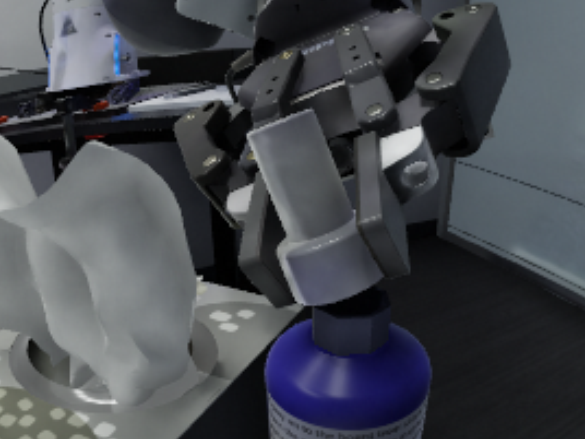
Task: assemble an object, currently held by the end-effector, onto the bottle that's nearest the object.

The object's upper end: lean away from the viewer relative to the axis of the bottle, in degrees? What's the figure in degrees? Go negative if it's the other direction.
4
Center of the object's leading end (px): x=342, y=279
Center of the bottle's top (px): x=351, y=298
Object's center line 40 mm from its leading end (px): x=288, y=143
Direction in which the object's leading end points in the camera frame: [0.33, 0.84, 0.44]
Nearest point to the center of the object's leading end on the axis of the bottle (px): x=351, y=279
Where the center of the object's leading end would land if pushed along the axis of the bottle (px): x=342, y=298
